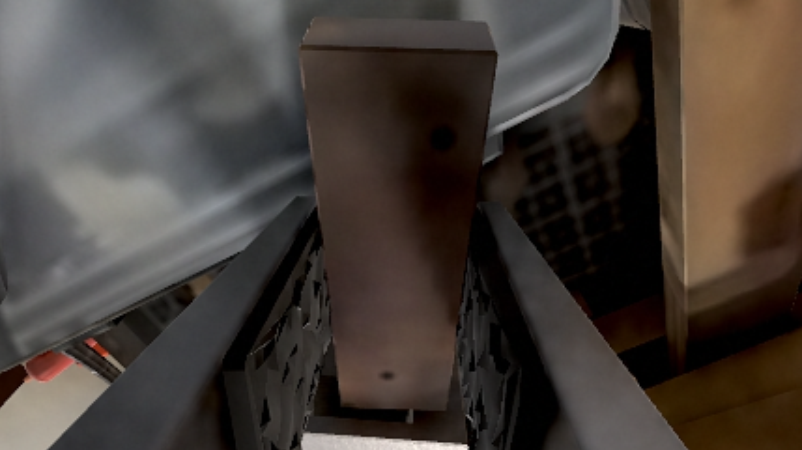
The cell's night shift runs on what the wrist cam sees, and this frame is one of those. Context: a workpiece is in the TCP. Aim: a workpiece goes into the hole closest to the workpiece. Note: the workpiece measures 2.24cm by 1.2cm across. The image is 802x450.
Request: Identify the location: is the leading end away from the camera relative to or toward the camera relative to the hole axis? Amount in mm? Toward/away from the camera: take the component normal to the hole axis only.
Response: Away, 0.8 mm
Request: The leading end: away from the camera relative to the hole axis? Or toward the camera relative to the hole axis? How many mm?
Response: Away, 0.8 mm
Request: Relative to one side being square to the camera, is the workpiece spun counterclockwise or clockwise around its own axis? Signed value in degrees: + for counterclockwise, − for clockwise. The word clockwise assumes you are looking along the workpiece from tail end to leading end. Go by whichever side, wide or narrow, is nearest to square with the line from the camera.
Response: -1
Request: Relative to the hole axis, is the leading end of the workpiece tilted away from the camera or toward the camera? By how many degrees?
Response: Away, 9 degrees
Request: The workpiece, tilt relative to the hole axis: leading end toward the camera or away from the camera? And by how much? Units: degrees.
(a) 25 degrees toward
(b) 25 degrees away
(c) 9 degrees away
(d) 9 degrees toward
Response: c
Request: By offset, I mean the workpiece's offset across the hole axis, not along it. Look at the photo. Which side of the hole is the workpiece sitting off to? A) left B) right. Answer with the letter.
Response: B
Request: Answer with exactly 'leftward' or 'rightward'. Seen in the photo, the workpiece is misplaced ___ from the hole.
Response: rightward
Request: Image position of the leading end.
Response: (394, 388)
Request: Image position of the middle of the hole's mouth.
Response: (360, 397)
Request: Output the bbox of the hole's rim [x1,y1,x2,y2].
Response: [301, 374, 413, 423]
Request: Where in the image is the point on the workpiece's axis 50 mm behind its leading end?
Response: (397, 169)
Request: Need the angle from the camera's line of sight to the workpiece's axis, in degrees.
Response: 39 degrees
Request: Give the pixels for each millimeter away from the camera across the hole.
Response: 3.1
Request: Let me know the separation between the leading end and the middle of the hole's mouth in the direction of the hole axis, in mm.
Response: 3.0 mm
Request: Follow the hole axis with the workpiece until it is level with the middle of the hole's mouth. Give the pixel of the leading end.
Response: (393, 398)
